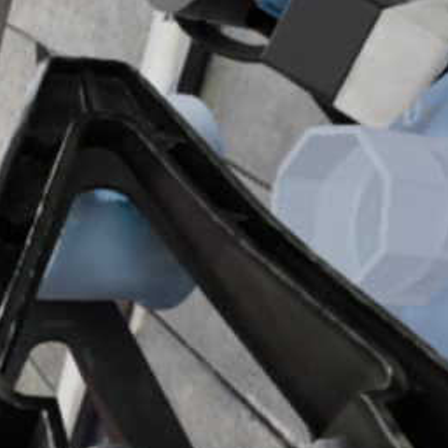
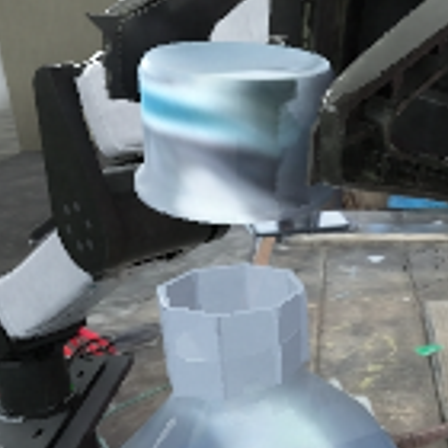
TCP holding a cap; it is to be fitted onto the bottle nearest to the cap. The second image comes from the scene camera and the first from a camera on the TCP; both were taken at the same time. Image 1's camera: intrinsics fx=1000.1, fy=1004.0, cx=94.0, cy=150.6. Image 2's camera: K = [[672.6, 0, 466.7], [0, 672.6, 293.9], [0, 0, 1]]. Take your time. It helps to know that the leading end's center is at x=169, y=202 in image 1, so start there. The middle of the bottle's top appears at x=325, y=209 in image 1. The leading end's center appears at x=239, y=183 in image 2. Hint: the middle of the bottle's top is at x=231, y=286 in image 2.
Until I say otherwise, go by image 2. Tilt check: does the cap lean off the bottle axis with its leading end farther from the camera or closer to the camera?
farther

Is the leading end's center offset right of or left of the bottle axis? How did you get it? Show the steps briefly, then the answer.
Leading end at x=239, y=183, bottle at x=231, y=286
Gap along the axis ≈ 22.7 mm
Pushed straight on, it lands at x=250, y=302
Its miss has a component of 17.5 px right
Scale that way ≈ 5.45 px/mm
Offset = 17.5 / 5.45 = 3.2 mm
=> right

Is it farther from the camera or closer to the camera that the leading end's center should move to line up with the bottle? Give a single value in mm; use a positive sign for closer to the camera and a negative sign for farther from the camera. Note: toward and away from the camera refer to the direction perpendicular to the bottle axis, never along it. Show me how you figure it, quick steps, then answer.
Image 2: leading end at x=239, y=183, bottle at x=231, y=286
Image 1: leading end at x=169, y=202, bottle at x=325, y=209
Let g be the gap along the axis, d the offset away from image 2's camera, and s the offset to the right in image 2
s ≈ 3.2 mm
In image 2 it looks 17.8 mm out along the axis: 0.93 g + 0.37 d = 17.8
In image 1 it looks 23.2 mm out along the axis: 0.74 g - 0.66 d + 0.08 s = 23.2
Solving: g = 22.8 mm, d = -9.2 mm
=> -9.2

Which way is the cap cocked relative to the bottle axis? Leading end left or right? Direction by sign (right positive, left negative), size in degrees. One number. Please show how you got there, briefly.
Leading end at x=239, y=183
20 mm back along its center line: x=231, y=66
If it were straight, that would be at x=228, y=63
The difference has a component of 2.6 px right
At about 6.51 px/mm, that's 2.6 / 6.51 = 0.4 mm
Its tail end leans asin(0.4 / 20) = 1° that way, so its leading end points left
=> -1
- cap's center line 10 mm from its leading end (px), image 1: x=108, y=194
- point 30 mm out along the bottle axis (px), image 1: x=164, y=187
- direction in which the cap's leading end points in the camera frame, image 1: [0.93, 0.13, 0.36]
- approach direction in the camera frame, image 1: [0.87, 0.13, 0.48]
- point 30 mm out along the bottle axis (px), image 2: x=215, y=133
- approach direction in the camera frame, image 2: [-0.04, 0.92, 0.39]
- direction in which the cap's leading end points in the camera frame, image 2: [-0.10, 0.87, 0.49]
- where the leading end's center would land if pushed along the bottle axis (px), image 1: x=285, y=217
